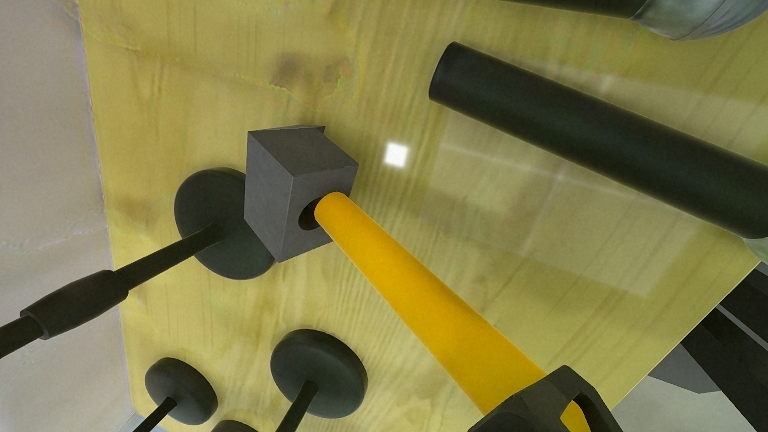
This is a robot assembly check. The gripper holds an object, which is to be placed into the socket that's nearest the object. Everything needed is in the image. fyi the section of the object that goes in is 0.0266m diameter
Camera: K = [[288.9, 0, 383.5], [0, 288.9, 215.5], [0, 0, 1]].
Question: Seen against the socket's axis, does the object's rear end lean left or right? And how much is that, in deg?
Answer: left, 1 degree
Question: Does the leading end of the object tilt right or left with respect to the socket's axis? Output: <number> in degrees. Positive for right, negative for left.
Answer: 1
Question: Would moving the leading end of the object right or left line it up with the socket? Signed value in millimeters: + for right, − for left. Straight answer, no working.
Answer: -8.8
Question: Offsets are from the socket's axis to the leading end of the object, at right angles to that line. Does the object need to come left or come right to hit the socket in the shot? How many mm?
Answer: Left, 8.8 mm
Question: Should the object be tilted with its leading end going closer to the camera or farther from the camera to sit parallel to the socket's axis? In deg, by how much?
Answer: closer, 1 degree
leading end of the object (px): (328, 205)
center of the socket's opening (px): (317, 213)
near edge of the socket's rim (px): (307, 204)
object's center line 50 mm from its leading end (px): (379, 257)
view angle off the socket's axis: 55 degrees
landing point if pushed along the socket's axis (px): (328, 205)
